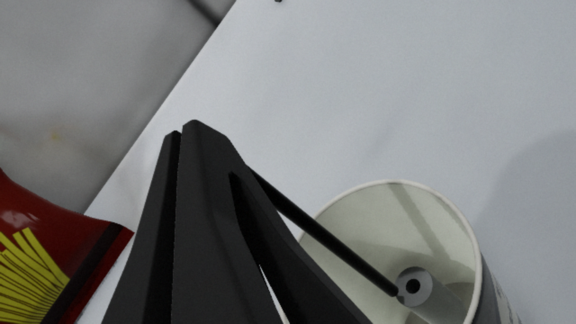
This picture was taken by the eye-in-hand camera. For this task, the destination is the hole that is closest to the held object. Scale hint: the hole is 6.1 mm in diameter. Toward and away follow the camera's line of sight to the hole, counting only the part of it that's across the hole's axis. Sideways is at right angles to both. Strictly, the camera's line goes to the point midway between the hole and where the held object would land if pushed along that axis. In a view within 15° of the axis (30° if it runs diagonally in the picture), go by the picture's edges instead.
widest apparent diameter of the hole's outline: 16 px
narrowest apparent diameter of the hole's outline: 14 px
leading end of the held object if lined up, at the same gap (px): [405, 280]
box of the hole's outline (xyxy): [405, 278, 420, 293]
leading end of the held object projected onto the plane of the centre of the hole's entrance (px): [400, 296]
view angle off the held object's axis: 30 degrees
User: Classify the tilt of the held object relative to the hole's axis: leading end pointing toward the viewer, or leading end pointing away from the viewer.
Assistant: away
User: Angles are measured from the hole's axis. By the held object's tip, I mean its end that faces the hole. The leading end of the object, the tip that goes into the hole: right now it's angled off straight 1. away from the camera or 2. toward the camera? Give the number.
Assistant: 1
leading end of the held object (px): [392, 291]
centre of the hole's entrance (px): [412, 286]
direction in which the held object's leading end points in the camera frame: [0.53, 0.48, 0.70]
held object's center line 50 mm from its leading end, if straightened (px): [324, 242]
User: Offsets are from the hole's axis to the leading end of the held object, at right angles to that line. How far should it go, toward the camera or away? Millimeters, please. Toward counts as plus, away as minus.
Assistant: +2 mm
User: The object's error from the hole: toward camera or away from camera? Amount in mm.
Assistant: Away from camera, 2 mm.
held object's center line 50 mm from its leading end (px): [330, 242]
